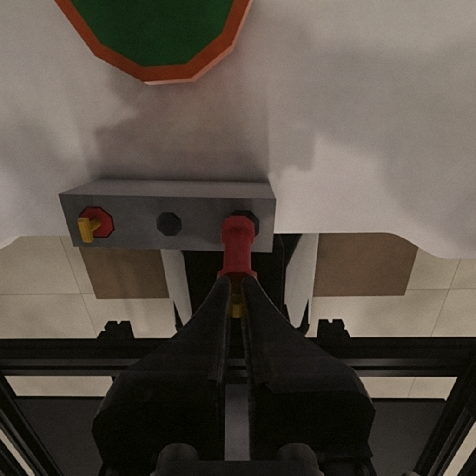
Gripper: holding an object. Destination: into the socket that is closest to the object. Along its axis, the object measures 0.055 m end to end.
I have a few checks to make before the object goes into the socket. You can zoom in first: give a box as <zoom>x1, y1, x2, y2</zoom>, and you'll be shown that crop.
<zoom>150, 150, 320, 320</zoom>
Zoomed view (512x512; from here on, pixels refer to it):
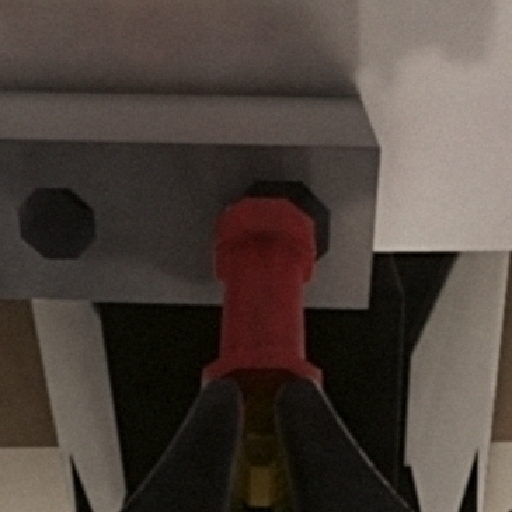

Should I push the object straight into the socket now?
No. Swing the object's tail end 2° left and 21° towards the camera, pivoting on its leading end. Shift the object 2.6 mm right and 2.1 mm away from the camera. Then push it straight in.
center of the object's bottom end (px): [264, 231]
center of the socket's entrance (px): [277, 230]
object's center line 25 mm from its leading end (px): [262, 330]
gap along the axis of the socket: 6.3 mm
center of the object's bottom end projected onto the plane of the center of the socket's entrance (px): [265, 219]
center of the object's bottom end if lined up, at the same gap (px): [277, 241]
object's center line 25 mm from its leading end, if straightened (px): [259, 287]
